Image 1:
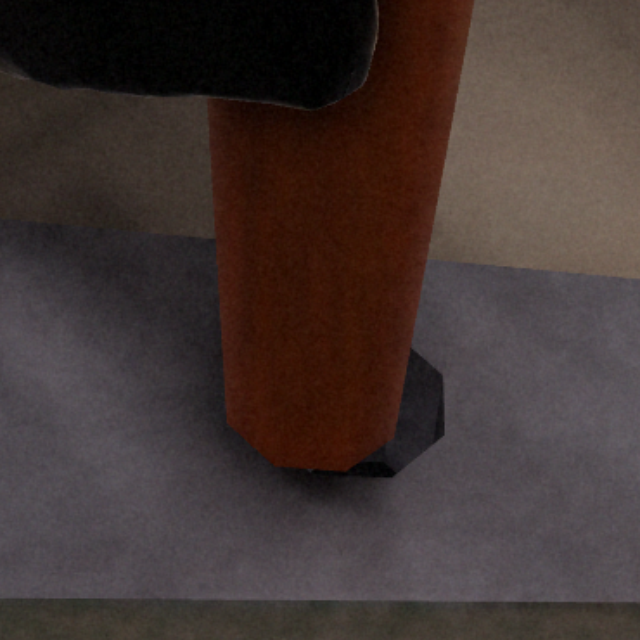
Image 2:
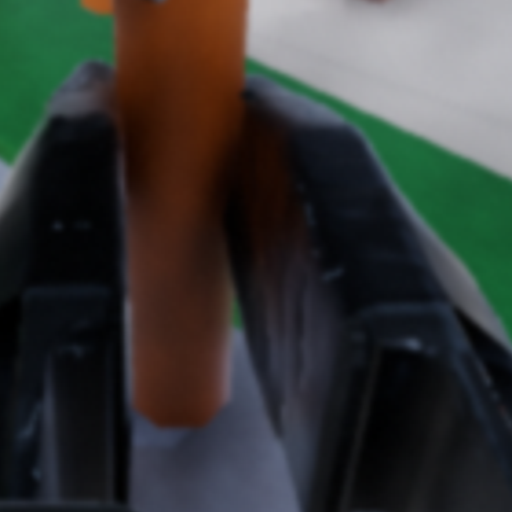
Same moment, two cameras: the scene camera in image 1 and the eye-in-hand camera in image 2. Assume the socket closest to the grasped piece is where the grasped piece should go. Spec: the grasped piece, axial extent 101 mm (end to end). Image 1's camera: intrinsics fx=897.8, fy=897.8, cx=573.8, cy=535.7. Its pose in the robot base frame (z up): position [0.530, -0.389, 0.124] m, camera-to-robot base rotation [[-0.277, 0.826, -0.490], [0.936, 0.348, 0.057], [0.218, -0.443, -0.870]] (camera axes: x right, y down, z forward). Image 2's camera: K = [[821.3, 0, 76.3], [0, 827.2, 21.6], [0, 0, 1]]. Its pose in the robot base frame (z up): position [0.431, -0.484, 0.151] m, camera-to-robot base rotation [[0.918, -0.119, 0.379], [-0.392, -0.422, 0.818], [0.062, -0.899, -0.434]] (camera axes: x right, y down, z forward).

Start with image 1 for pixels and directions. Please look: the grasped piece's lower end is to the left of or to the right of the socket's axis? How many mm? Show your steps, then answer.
Leading end at [313, 406], socket at [354, 399]
Gap along the axis ≈ 2.8 mm
Pushed straight in, it lands at [314, 422]
Its miss has a component of 40.6 px left
Scale that way ≈ 10.42 px/mm
Offset = 40.6 / 10.42 = 3.9 mm
Final answer: left, 3.9 mm

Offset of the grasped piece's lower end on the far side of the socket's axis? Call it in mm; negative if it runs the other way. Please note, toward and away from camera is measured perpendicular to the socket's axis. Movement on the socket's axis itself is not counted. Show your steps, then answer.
Image 1: leading end at [313, 406], socket at [354, 399]
Image 2: leading end at [176, 384], socket at [142, 393]
Let g be the gap along the axis, d the offset away from image 1's camera, and s the offset to the right in image 1
s ≈ -3.9 mm
In image 1 it looks -0.8 mm out along the axis: 0.57 g + 0.82 d + 0.03 s = -0.8
In image 2 it looks 2.1 mm out along the axis: 0.65 g - 0.64 d + 0.4 s = 2.1
Solving: g = 2.9 mm, d = -2.8 mm
Final answer: -2.8

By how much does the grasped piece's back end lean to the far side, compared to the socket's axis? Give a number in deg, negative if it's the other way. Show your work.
Leading end at [313, 406]
20 mm back along its center line: [324, 242]
If it were straight, that would be at [304, 257]
The difference has a component of 17.3 px to the far side
At about 9.92 px/mm, that's 17.3 / 9.92 = 1.7 mm
Its back end leans asin(1.7 / 20) = 5° that way, so its leading end points to the near side
Final answer: 5

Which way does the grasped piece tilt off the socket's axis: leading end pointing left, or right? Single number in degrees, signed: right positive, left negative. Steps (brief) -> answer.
Leading end at [313, 406]
20 mm back along its center line: [324, 242]
If it were straight, that would be at [304, 257]
The difference has a component of 19.6 px right
At about 13.58 px/mm, that's 19.6 / 13.58 = 1.4 mm
Its back end leans asin(1.4 / 20) = 4° that way, so its leading end points left
Final answer: -4
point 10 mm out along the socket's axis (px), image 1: [355, 336]
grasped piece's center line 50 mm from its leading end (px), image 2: [177, 99]
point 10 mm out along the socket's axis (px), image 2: [148, 345]
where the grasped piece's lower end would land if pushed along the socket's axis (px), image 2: [173, 398]
